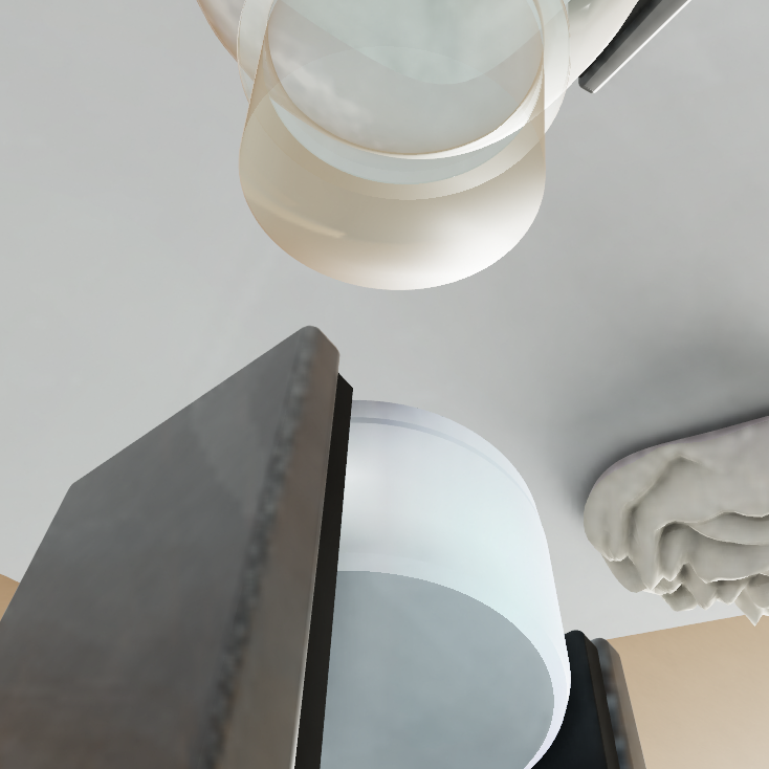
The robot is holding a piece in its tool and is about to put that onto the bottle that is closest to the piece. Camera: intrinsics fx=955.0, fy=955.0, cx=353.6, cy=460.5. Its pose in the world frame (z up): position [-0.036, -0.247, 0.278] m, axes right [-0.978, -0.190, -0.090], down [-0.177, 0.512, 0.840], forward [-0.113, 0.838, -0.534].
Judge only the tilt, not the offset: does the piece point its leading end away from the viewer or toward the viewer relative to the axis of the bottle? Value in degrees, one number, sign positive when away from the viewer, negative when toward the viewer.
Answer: +20.2
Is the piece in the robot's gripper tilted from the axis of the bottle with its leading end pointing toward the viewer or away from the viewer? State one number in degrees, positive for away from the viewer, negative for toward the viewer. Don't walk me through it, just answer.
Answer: +20.2
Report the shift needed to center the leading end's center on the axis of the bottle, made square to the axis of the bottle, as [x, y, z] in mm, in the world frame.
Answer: [2.9, -16.8, 0.0]
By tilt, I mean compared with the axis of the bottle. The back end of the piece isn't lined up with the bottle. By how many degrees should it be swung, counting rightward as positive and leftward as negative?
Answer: -2.8°
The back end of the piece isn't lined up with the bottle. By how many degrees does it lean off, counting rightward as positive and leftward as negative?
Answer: +2.8°
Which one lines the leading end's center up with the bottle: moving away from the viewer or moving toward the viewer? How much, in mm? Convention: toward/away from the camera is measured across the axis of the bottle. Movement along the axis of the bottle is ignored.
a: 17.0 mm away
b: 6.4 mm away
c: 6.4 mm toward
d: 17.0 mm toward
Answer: d
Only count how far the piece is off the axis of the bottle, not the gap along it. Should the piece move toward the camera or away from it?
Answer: toward
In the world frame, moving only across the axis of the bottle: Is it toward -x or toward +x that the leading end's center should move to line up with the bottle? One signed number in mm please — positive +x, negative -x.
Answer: +2.9
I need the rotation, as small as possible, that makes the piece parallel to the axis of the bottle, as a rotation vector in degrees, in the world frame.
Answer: [-20, 0, 0]
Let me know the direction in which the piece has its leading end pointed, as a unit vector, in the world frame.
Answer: [0.00, 0.35, -0.94]
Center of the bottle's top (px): (390, 184)
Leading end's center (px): (357, 550)
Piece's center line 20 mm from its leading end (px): (353, 709)
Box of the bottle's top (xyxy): [238, 46, 546, 289]
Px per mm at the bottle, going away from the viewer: 7.3
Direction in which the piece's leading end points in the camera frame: [0.02, -0.61, 0.79]
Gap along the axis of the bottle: 35.5 mm
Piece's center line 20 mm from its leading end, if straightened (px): (338, 745)
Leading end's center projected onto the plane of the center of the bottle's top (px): (383, 292)
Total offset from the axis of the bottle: 17.0 mm
